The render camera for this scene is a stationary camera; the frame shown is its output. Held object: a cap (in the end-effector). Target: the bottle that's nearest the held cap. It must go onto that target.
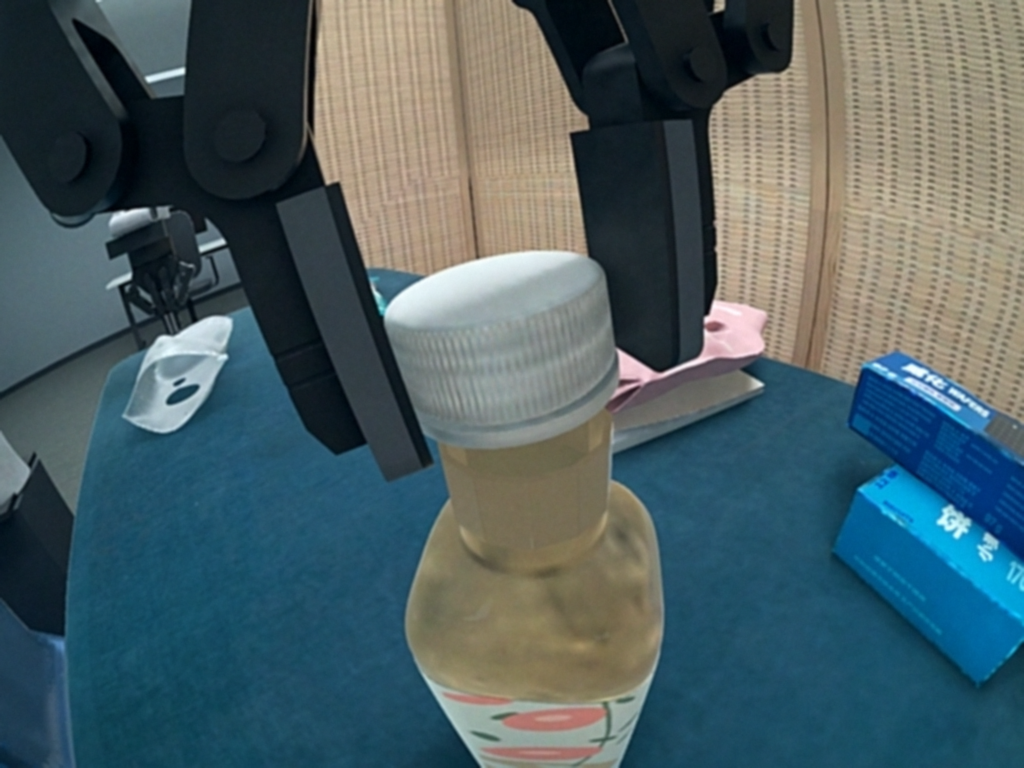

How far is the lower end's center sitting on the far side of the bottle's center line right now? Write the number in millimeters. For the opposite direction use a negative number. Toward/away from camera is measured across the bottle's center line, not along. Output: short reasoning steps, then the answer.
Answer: Lower end at (513, 381), bottle at (523, 424)
Gap along the axis ≈ 7.5 mm
Pushed straight on, it lands at (516, 416)
Its miss has a component of 8.7 px further from the camera
Scale that way ≈ 2.97 px/mm
Offset = 8.7 / 2.97 = 2.9 mm
Final answer: 2.9
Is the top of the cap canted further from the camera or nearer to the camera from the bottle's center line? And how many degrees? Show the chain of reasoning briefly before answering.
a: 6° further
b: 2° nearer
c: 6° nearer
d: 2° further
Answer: If it were straight, the cap would be seen about 62° from end-on
It's seen about 60° from end-on
Its top leans 62 - 60 = 2° nearer to the camera, so its lower end points further from the camera
Final answer: b
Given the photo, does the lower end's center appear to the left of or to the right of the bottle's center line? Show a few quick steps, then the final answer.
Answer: Lower end at (513, 381), bottle at (523, 424)
Gap along the axis ≈ 7.5 mm
Pushed straight on, it lands at (516, 416)
Its miss has a component of 6.0 px to the left
Scale that way ≈ 5.49 px/mm
Offset = 6.0 / 5.49 = 1.1 mm
Final answer: Left
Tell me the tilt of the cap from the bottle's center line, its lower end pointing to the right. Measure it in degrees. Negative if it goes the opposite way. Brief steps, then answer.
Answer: Lower end at (513, 381)
10 mm back along its center line: (501, 330)
If it were straight, that would be at (507, 328)
The difference has a component of 5.9 px to the left
At about 5.99 px/mm, that's 5.9 / 5.99 = 1.0 mm
Its top leans asin(1.0 / 10) = 6° that way, so its lower end points to the right
Final answer: 6
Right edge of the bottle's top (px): (612, 415)
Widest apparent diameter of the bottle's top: 177 px
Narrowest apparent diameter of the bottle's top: 100 px
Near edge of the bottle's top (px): (530, 483)
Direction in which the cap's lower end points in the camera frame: [0.19, 0.85, 0.50]
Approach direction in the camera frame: [0.09, 0.88, 0.47]
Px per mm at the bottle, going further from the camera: 3.1
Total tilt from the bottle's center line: 6°
